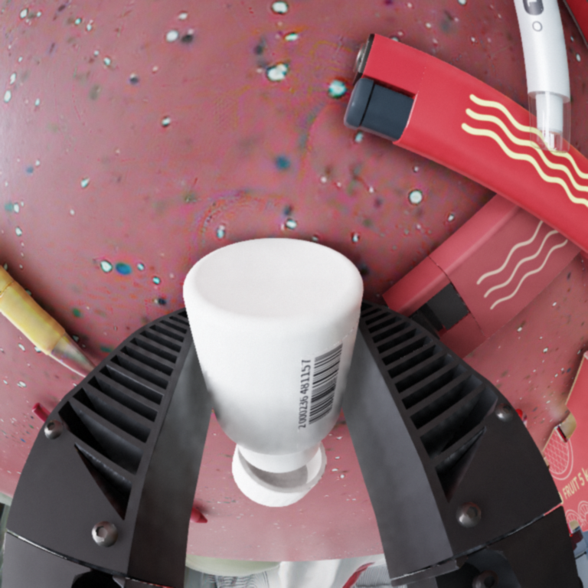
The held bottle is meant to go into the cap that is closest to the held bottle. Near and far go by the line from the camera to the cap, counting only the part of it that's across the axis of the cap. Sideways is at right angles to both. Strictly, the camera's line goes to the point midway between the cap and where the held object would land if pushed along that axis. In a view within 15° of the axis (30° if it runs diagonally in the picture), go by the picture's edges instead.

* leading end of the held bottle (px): (278, 435)
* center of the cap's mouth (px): (283, 452)
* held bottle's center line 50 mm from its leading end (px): (273, 302)
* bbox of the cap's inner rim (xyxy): [242, 419, 321, 488]
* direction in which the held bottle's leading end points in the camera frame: [-0.01, 0.84, 0.54]
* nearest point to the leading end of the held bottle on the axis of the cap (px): (288, 441)
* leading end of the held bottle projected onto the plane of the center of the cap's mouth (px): (273, 445)
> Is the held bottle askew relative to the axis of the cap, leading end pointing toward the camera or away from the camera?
away
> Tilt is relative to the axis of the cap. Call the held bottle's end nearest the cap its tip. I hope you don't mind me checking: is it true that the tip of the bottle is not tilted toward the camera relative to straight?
Yes
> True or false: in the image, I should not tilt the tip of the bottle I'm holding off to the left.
False
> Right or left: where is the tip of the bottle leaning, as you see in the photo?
right
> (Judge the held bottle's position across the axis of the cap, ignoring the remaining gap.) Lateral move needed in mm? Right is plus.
3.7 mm
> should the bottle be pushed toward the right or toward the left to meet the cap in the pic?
toward the right
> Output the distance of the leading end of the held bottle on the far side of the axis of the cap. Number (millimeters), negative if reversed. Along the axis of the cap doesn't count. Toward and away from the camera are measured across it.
0.6
